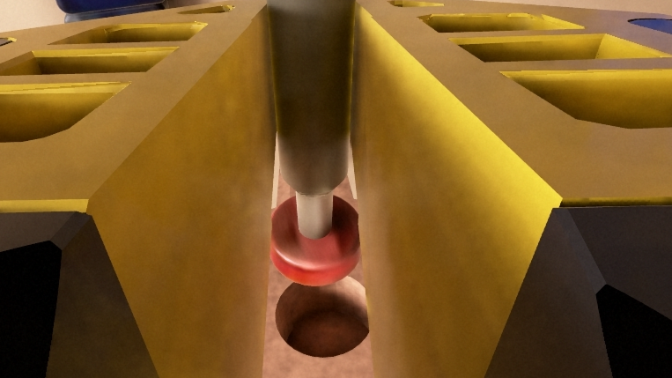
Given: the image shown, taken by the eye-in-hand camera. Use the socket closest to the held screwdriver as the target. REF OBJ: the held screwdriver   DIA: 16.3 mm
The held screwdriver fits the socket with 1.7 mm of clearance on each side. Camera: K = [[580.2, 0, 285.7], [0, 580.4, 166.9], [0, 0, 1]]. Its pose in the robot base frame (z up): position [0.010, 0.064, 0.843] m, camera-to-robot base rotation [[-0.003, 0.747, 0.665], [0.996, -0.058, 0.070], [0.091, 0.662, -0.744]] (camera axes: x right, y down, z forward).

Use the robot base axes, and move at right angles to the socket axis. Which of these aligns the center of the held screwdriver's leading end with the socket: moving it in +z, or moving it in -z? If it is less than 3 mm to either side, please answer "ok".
ok
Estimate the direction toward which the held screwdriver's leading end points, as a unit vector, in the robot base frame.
[1.00, 0.06, -0.08]
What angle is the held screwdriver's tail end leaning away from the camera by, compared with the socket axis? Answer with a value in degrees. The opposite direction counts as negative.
-4.4
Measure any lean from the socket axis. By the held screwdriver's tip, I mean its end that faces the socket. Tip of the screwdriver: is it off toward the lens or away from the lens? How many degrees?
Away from the lens, 4.4°
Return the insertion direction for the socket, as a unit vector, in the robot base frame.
[0.99, 0.13, 0.00]
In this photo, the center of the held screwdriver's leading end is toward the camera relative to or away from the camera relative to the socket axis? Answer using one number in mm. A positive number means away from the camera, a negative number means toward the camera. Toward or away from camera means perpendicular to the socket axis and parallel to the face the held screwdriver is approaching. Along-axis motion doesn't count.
0
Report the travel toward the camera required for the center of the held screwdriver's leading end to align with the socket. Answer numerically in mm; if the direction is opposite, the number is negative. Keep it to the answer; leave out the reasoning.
0
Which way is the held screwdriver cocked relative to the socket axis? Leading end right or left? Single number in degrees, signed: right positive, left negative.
-4.1
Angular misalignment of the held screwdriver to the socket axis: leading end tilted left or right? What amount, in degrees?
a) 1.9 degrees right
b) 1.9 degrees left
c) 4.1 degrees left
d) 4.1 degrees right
c
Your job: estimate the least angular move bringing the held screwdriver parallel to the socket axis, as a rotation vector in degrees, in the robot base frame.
[1, -4, 4]
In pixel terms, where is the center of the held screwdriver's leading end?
x=315, y=248
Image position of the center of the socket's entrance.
x=324, y=311
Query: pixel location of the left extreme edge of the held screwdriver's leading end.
x=269, y=252
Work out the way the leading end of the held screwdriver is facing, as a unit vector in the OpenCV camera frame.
[0.05, 0.69, 0.72]
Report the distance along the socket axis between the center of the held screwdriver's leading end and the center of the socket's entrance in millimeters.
20 mm
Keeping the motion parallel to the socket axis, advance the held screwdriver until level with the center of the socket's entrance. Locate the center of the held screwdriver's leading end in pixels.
x=324, y=311
